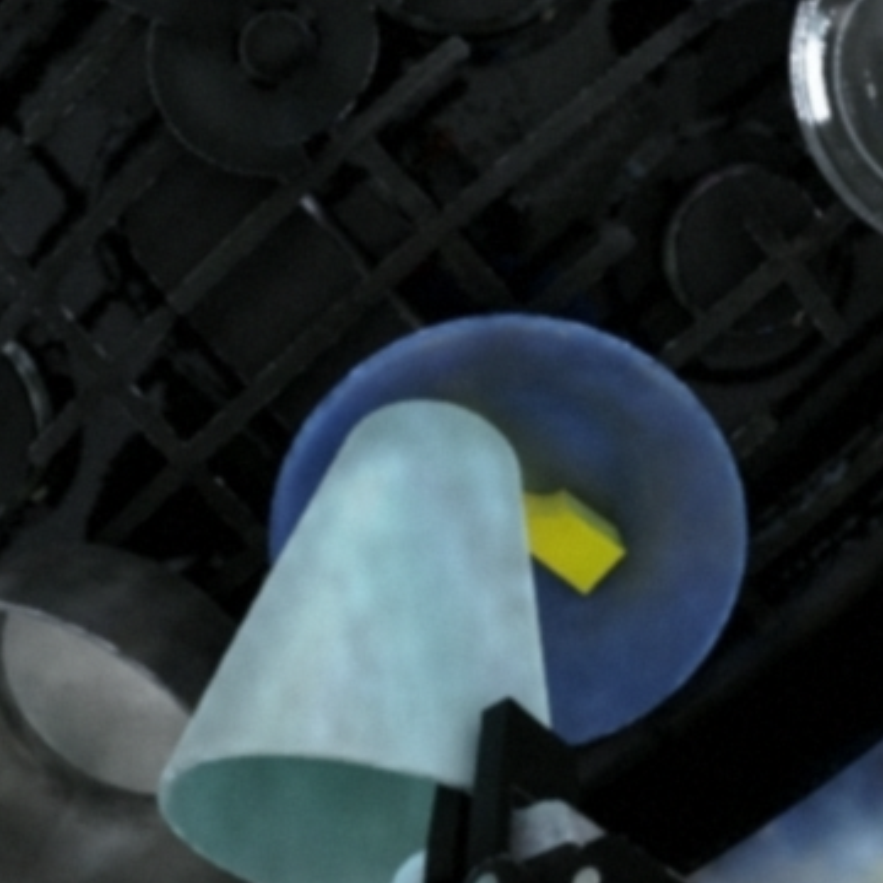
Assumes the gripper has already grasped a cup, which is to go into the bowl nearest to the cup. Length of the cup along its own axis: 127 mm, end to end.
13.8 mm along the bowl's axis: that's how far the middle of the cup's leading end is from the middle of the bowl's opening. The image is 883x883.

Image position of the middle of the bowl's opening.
(510, 562)

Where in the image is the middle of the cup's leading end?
(431, 468)

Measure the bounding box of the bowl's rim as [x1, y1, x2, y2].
[275, 325, 738, 750]

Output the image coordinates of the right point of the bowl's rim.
(738, 556)

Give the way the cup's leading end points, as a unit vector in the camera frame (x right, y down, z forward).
[0.08, -0.61, 0.79]

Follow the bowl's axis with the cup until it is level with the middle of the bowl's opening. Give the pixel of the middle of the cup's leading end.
(432, 454)

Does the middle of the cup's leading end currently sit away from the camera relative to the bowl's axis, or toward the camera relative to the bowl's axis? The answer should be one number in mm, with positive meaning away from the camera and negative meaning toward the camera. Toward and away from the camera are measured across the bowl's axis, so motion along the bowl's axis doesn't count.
-38.8

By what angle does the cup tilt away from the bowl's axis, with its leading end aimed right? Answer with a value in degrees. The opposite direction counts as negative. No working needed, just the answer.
+5.6

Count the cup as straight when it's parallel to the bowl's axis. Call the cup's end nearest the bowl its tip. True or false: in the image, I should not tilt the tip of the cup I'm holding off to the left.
False

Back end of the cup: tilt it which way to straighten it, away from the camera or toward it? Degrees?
Toward the camera, 22.4°

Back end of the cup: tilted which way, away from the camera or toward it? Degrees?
Away from the camera, 22.4°
